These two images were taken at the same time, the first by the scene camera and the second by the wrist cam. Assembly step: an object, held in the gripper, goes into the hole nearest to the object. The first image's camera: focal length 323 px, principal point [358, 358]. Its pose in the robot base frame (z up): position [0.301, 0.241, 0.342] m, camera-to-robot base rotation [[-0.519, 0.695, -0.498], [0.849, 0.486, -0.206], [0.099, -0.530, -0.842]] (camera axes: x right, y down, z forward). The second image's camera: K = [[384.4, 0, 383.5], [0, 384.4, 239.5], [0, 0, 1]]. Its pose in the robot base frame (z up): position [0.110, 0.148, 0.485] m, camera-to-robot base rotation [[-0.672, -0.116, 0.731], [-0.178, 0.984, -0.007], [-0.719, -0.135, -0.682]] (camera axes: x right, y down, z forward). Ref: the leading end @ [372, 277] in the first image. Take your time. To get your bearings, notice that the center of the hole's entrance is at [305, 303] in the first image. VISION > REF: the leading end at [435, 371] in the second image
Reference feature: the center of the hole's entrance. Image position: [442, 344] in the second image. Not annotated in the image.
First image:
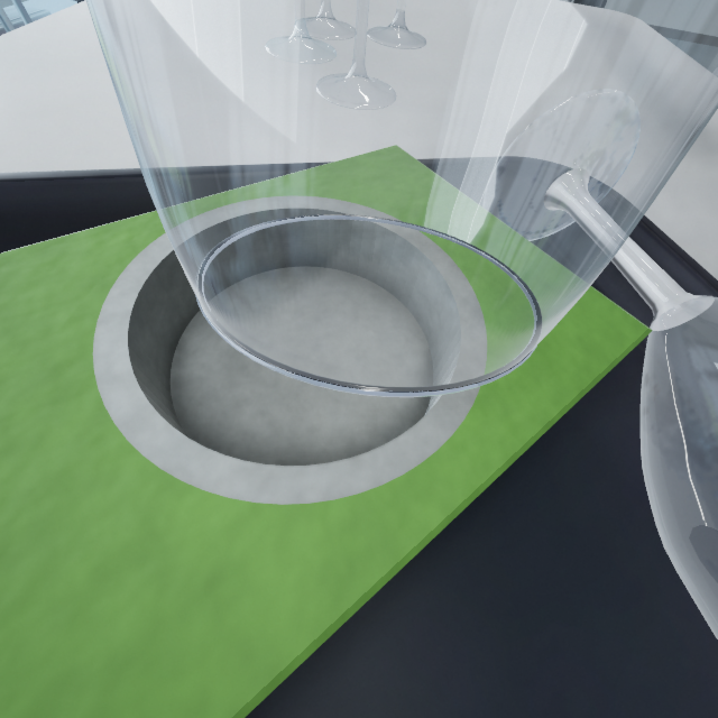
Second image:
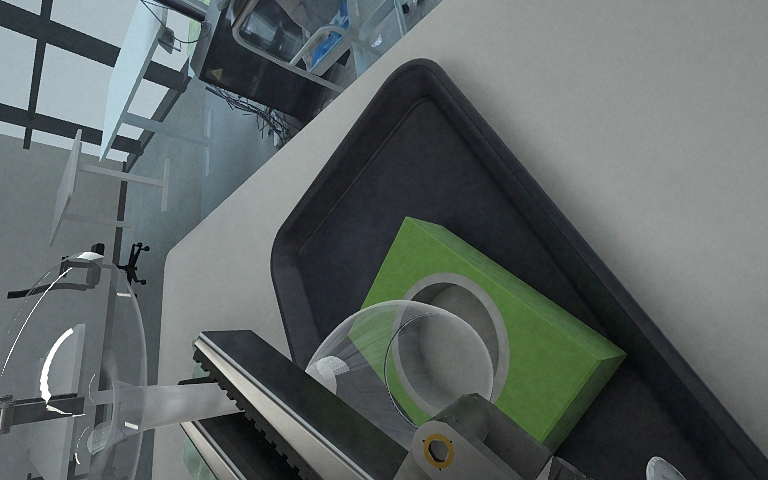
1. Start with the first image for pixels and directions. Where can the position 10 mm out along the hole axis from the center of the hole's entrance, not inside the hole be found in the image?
[303, 273]
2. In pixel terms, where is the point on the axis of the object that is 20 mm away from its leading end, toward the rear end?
[386, 176]
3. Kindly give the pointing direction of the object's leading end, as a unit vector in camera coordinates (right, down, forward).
[-0.10, 0.74, 0.67]
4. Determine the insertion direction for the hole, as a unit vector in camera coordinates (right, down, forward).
[-0.10, 0.53, 0.84]
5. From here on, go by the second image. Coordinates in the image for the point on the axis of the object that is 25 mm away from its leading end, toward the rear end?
[417, 373]
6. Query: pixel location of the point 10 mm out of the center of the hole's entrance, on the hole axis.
[432, 345]
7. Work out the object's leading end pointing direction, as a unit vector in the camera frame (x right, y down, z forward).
[0.51, 0.23, 0.83]
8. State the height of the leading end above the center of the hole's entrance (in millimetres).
11.9
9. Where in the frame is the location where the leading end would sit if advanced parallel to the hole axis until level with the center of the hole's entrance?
[447, 369]
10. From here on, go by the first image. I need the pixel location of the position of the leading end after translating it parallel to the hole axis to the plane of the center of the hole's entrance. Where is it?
[366, 312]
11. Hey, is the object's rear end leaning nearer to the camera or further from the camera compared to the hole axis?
Further
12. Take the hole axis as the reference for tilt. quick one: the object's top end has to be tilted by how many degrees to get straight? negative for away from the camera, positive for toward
+15.6°
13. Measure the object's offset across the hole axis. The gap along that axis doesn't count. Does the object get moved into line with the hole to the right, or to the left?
left
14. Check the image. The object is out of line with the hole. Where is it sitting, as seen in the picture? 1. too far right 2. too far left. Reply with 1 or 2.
1
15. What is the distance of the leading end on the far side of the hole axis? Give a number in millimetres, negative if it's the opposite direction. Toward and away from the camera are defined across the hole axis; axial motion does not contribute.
-1.3
